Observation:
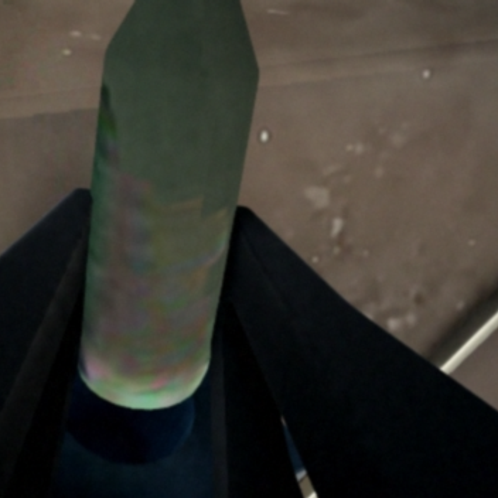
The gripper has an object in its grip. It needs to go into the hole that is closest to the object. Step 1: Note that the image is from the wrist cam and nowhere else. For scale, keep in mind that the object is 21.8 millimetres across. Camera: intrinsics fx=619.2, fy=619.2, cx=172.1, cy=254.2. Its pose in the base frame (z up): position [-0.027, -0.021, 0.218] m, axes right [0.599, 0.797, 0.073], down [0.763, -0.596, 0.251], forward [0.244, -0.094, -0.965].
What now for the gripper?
Tilt the object's rear end 14° to the right and 11° toward the viewer, pivoting on its leading end. Then slide it straight in.
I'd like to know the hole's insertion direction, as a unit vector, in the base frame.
[0.50, -0.73, -0.46]
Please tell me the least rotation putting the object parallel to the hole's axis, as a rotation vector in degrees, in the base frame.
[8, 12, -10]
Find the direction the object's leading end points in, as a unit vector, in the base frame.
[0.70, -0.67, -0.23]
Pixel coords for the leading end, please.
(140, 369)
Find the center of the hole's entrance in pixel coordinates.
(125, 395)
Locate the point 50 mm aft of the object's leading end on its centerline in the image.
(183, 57)
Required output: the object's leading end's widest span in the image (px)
126 px
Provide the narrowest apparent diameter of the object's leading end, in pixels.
80 px
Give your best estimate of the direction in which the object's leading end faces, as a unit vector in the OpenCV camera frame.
[-0.13, 0.88, 0.46]
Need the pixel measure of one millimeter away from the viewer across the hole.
4.7
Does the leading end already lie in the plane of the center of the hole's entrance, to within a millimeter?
No
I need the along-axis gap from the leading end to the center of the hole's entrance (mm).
8 mm
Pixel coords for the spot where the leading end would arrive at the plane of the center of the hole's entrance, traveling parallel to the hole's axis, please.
(126, 396)
